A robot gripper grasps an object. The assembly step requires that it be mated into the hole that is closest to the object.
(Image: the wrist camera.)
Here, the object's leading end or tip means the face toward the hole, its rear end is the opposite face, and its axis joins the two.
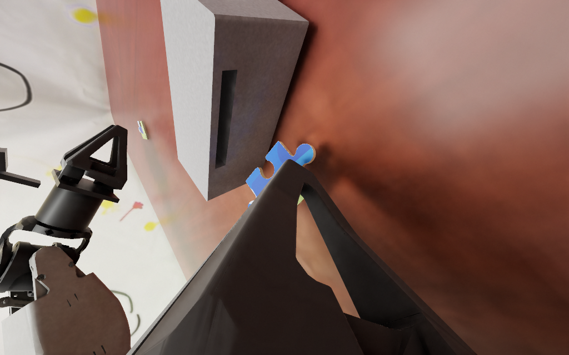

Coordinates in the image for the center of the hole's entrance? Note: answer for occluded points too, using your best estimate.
(224, 128)
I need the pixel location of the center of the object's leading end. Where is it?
(262, 162)
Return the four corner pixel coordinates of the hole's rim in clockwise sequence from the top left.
(222, 70), (237, 69), (225, 165), (215, 169)
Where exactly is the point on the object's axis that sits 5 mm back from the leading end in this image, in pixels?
(267, 169)
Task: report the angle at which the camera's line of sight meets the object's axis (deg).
63°
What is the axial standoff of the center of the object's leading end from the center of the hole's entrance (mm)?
14.2 mm
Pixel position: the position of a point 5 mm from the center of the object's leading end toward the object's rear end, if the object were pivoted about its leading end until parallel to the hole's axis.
(268, 168)
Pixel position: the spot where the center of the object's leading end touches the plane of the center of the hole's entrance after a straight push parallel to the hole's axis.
(246, 144)
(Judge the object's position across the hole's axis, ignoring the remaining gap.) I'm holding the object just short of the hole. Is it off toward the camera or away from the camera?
It's off away from the camera.
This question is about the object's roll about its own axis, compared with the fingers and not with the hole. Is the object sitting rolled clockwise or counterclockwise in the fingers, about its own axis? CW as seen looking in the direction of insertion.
Clockwise
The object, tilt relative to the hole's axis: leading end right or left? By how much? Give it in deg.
Right, 3°
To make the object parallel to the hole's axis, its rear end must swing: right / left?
Right
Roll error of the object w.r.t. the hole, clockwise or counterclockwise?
Clockwise
